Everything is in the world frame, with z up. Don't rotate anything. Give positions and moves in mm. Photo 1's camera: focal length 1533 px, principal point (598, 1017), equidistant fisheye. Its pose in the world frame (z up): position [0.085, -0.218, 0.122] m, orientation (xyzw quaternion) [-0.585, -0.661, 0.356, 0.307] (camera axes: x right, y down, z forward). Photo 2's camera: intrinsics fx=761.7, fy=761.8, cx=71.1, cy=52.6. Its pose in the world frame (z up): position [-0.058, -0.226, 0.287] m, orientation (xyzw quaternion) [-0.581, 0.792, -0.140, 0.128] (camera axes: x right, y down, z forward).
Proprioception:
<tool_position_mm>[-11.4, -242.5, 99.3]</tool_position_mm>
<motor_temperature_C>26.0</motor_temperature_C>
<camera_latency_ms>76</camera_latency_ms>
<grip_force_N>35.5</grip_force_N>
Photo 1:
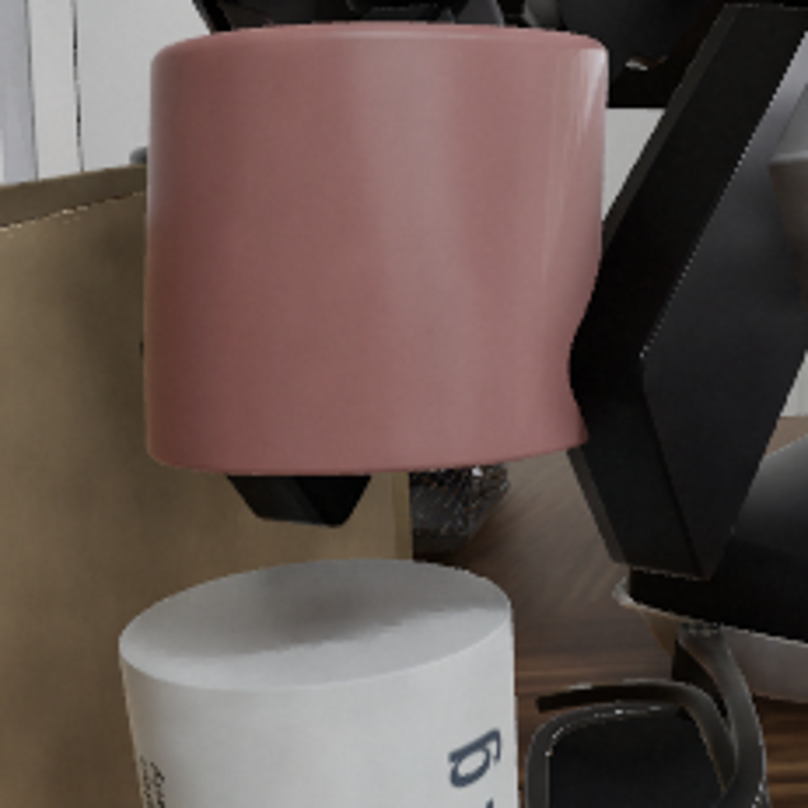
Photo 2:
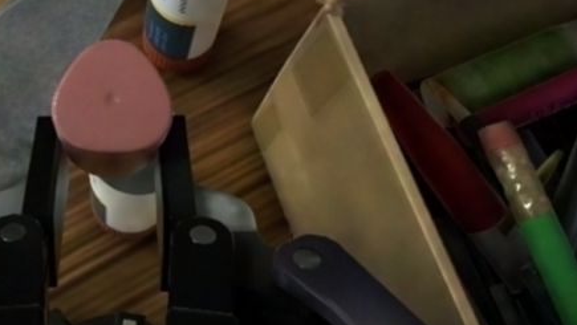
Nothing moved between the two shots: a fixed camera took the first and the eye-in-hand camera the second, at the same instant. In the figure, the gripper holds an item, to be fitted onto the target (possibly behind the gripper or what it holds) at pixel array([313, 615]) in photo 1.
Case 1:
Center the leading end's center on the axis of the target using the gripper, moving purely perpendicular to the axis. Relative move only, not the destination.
[-4.1, -6.1, 0.0]
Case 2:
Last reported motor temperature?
26.0 C
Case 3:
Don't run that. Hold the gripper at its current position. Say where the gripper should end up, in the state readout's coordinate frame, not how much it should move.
[-11.4, -242.5, 99.3]
